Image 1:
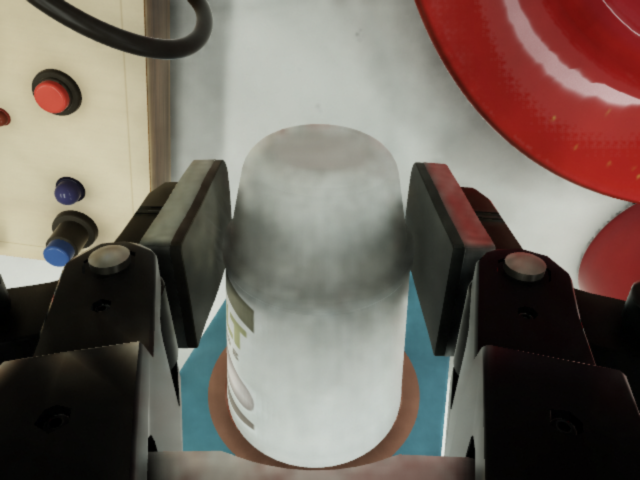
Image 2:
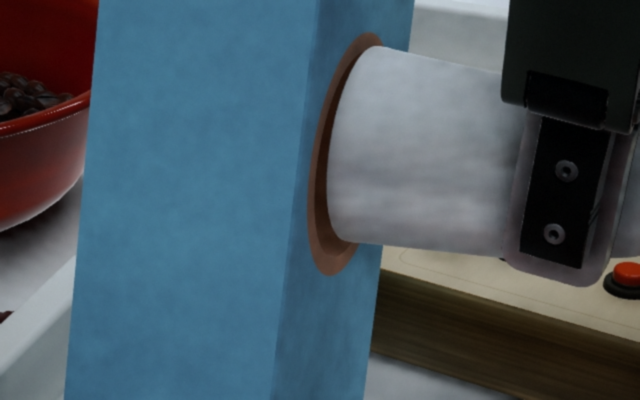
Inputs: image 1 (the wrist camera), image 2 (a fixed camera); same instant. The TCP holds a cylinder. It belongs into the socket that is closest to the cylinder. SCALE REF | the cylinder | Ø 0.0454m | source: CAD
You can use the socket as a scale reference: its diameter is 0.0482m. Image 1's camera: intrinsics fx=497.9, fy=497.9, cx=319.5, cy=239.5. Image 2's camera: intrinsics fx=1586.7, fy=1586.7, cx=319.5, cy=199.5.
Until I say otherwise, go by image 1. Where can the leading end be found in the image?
[314, 386]
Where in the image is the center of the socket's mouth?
[314, 381]
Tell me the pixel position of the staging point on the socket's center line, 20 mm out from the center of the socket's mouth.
[314, 330]
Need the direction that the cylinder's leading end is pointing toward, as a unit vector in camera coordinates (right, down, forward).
[-0.02, 0.80, 0.60]
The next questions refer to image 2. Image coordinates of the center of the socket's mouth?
[351, 154]
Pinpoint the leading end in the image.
[360, 143]
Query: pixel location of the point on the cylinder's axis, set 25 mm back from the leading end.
[465, 161]
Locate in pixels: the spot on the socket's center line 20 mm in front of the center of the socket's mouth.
[434, 169]
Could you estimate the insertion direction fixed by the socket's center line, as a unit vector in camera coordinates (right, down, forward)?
[-0.93, -0.18, 0.31]
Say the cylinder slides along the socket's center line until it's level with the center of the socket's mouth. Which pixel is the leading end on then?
[351, 142]
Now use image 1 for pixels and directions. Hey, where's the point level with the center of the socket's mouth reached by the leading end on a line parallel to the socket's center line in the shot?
[314, 391]
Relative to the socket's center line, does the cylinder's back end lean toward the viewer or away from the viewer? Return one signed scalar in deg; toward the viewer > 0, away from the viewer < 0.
1
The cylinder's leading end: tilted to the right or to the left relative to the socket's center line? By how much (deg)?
0°
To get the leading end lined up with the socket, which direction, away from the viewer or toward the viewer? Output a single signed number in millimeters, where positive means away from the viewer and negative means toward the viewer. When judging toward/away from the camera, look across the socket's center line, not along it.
3.3
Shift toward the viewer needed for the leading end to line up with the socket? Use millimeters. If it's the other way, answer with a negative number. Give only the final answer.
-3.3
